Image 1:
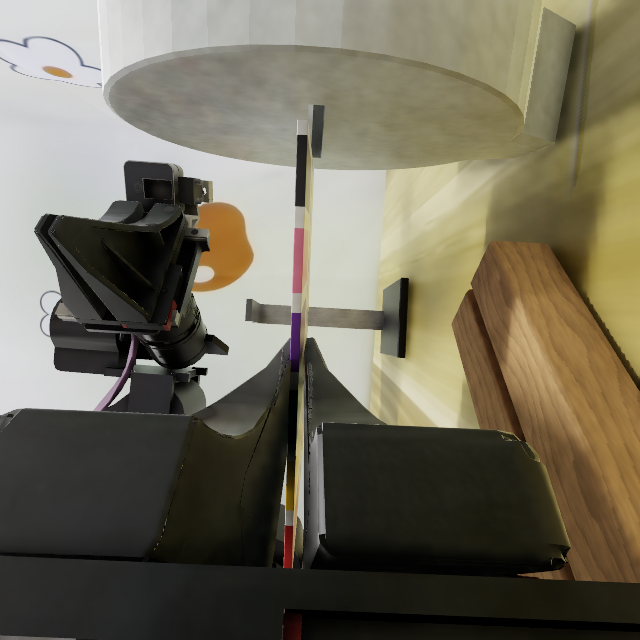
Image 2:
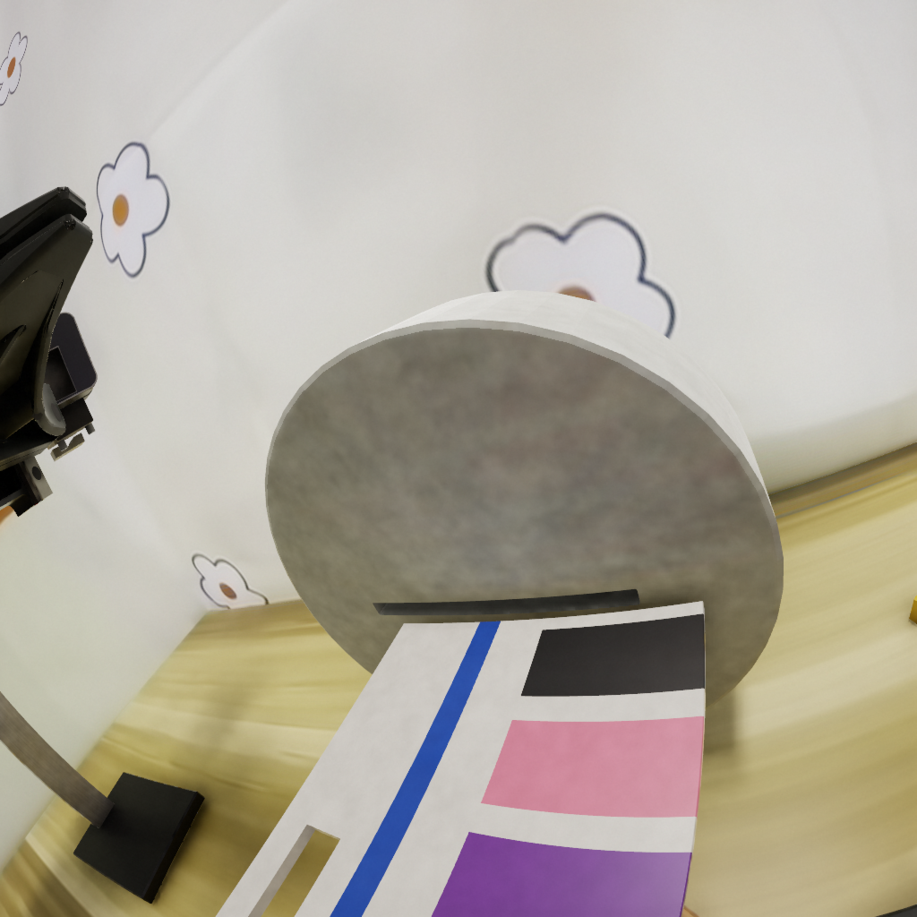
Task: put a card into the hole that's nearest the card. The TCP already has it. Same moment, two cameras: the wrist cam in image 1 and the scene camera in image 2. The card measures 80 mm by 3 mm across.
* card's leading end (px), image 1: [308, 151]
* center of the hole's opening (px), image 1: [316, 138]
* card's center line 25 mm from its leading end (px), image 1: [305, 220]
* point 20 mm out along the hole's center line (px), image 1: [313, 188]
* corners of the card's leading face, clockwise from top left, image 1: [297, 119], [308, 119], [314, 170], [307, 170]
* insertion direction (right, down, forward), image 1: [0.06, -0.97, -0.22]
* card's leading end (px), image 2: [536, 622]
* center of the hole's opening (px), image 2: [489, 607]
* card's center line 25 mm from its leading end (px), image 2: [507, 707]
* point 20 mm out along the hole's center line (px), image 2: [462, 662]
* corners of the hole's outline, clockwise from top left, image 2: [372, 602], [636, 588], [640, 604], [379, 615]
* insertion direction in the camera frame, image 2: [0.36, -0.47, 0.81]
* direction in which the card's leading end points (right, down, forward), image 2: [0.35, -0.48, 0.81]
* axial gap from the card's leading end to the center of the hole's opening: 9.0 mm
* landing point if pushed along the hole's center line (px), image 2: [545, 597]
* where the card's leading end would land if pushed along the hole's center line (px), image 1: [309, 125]
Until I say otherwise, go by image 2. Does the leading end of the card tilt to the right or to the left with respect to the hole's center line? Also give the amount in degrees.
1° left
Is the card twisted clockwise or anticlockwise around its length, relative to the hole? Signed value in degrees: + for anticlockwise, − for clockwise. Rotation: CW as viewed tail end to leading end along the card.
1
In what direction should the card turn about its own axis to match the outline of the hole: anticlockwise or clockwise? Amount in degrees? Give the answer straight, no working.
1° clockwise
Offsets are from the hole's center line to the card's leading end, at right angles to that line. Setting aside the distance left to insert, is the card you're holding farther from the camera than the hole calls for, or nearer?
Nearer
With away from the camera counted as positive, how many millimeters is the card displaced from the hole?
-11.9 mm
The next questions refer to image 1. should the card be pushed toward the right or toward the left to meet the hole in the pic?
toward the right
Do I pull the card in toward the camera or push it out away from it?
Push it out away from the camera, 17.3 mm.
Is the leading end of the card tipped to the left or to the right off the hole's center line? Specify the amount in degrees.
1° left
